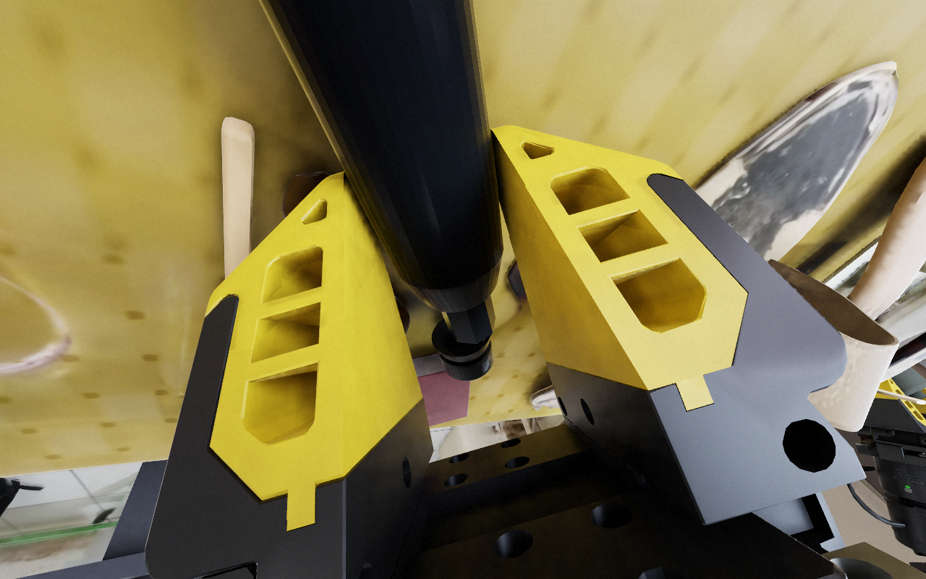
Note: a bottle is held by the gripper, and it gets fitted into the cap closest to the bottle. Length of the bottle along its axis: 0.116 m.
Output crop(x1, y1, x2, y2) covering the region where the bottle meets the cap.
crop(370, 180, 600, 410)
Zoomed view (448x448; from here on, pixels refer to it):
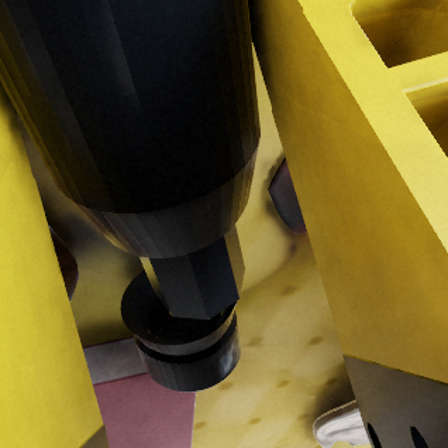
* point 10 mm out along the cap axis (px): (173, 269)
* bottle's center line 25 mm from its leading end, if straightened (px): (184, 193)
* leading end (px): (199, 281)
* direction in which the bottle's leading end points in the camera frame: [0.20, 0.67, 0.72]
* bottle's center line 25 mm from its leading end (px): (174, 196)
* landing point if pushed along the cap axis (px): (205, 310)

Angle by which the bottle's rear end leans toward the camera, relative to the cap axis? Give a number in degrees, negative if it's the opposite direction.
0

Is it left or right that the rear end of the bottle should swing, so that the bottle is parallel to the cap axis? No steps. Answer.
right
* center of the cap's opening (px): (179, 297)

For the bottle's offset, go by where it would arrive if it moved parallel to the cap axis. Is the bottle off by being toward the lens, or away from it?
Toward the lens, 4.5 mm.

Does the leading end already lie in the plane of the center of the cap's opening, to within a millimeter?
no
